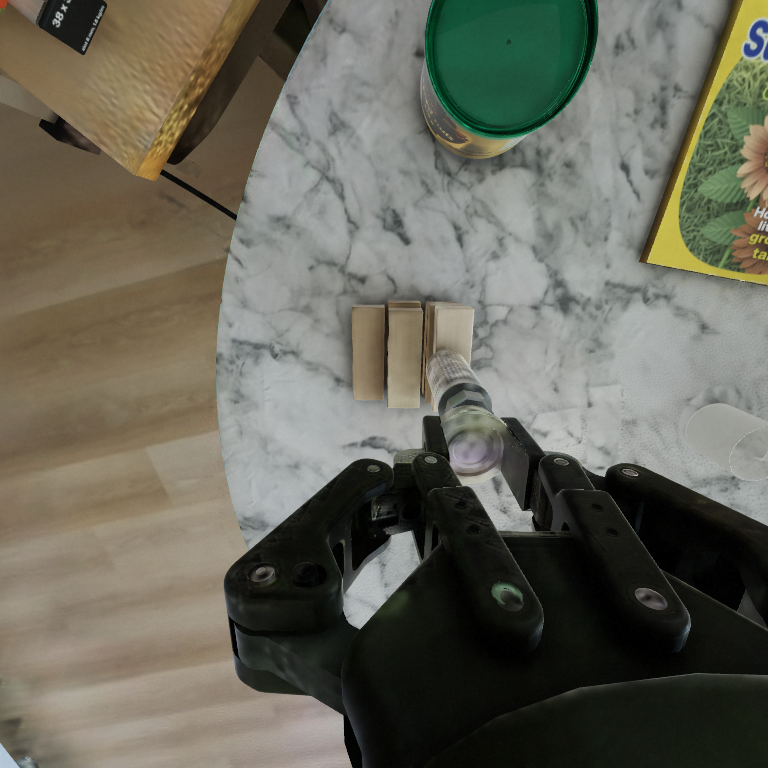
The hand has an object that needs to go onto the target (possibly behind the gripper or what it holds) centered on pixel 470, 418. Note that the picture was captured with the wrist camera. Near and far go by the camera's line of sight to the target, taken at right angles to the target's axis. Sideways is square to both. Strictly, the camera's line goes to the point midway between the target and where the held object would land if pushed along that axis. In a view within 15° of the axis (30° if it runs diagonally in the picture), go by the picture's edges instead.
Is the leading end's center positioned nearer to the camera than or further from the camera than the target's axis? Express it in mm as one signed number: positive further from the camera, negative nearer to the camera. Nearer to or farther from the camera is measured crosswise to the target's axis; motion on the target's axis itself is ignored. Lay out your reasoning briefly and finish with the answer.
Leading end at (465, 433), target at (470, 418)
Gap along the axis ≈ 23.5 mm
Pushed straight on, it lands at (456, 412)
Its miss has a component of 11.0 px nearer to the camera
Scale that way ≈ 1.84 px/mm
Offset = 11.0 / 1.84 = 6.0 mm
Answer: -6.0
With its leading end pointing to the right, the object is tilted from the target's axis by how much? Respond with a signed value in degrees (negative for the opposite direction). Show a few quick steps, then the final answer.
Leading end at (465, 433)
10 mm back along its center line: (469, 446)
If it were straight, that would be at (470, 443)
The difference has a component of 1.6 px to the left
At about 2.43 px/mm, that's 1.6 / 2.43 = 0.7 mm
Its back end leans asin(0.7 / 10) = 4° that way, so its leading end points to the right
Answer: 4
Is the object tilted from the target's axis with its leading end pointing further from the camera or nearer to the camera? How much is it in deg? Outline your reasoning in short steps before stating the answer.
Leading end at (465, 433)
10 mm back along its center line: (469, 446)
If it were straight, that would be at (470, 443)
The difference has a component of 2.6 px further from the camera
At about 2.15 px/mm, that's 2.6 / 2.15 = 1.2 mm
Its back end leans asin(1.2 / 10) = 7° that way, so its leading end points nearer to the camera
Answer: 7 degrees nearer
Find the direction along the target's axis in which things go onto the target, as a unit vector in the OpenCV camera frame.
[0.01, -0.32, 0.95]
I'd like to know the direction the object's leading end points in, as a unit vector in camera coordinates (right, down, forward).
[0.01, -0.45, 0.89]
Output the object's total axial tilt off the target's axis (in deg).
8
